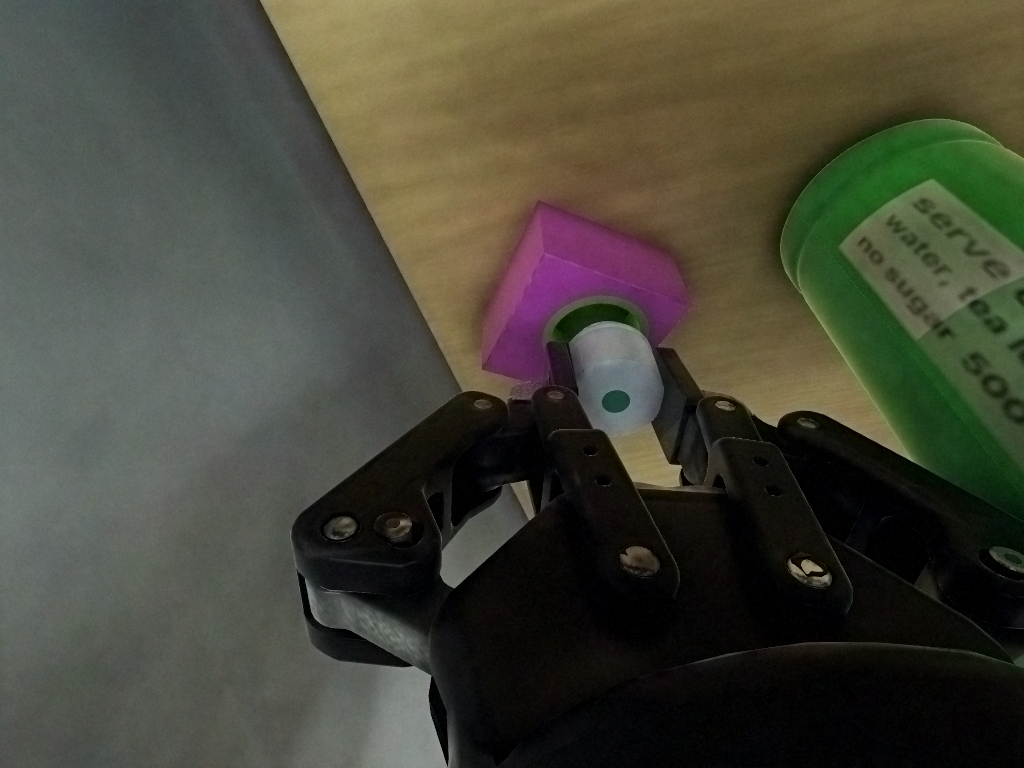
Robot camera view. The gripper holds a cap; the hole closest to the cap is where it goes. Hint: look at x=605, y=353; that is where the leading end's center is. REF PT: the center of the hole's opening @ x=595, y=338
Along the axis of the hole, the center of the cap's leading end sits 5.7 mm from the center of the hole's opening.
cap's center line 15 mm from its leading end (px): x=610, y=376
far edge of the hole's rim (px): x=601, y=367
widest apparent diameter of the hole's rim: 89 px
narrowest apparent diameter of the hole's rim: 64 px
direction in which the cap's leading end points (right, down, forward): [0.04, -0.57, 0.82]
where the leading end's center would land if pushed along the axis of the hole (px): x=602, y=342
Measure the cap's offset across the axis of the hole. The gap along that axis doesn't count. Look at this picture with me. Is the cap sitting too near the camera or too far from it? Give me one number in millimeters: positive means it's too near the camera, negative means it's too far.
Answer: -2.6 mm
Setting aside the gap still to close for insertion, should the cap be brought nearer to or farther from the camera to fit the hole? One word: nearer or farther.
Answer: nearer
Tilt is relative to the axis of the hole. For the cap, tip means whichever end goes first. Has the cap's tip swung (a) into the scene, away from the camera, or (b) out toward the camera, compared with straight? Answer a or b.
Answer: a
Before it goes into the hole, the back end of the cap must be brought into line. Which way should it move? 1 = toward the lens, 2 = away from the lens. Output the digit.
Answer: 2
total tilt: 13 deg
